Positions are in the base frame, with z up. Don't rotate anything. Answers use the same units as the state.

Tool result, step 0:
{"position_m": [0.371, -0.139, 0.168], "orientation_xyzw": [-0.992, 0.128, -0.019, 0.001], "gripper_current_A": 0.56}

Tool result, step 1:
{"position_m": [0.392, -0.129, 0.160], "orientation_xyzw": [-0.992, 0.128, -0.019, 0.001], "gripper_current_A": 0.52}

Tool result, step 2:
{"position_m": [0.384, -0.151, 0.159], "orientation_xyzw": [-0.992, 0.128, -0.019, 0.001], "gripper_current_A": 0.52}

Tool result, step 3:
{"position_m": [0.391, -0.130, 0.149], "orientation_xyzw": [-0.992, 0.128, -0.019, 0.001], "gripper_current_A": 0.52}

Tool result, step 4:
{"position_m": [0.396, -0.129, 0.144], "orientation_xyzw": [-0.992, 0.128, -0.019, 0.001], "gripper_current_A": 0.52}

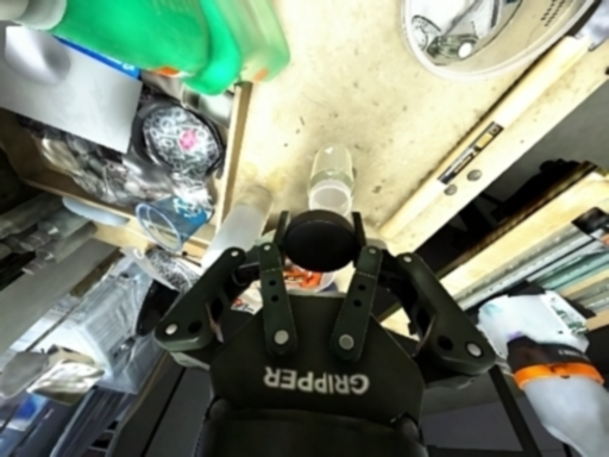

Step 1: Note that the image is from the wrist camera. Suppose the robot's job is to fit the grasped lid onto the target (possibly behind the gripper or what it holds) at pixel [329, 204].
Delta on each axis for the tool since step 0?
[0.025, 0.010, -0.024]

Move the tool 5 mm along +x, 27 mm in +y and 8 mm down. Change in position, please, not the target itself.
[0.005, 0.027, -0.008]
